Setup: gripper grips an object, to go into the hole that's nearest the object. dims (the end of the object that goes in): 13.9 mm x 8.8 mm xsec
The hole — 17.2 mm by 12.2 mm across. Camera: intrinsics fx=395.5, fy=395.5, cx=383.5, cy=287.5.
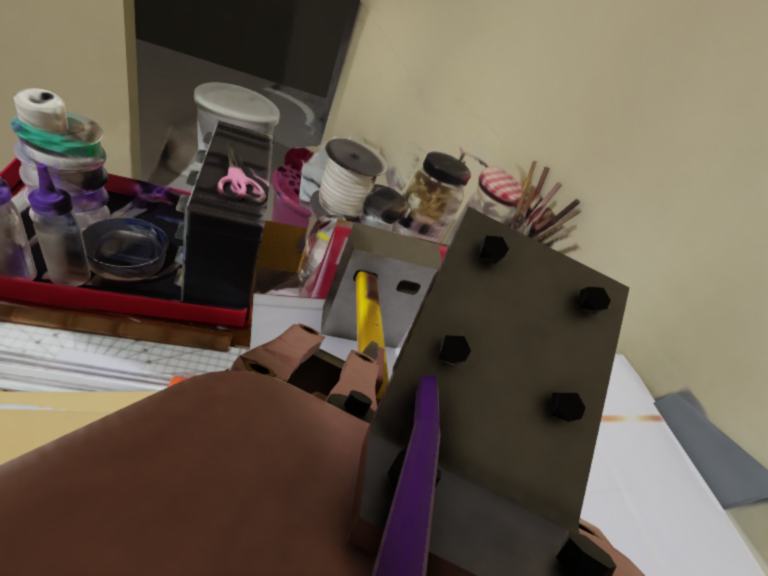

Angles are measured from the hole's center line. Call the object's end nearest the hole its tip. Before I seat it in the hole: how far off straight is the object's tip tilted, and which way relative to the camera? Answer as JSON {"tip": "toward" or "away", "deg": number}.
{"tip": "away", "deg": 12}
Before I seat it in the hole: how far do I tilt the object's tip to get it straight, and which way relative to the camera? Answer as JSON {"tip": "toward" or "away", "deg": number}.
{"tip": "toward", "deg": 12}
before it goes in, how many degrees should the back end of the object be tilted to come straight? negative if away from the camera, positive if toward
-12°
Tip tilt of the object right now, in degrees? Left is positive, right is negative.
+2°
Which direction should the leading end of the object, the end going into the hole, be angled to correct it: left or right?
right
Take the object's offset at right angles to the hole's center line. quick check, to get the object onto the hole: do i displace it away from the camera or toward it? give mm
away from the camera, 8.7 mm
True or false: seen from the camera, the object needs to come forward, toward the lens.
False
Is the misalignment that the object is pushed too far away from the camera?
No
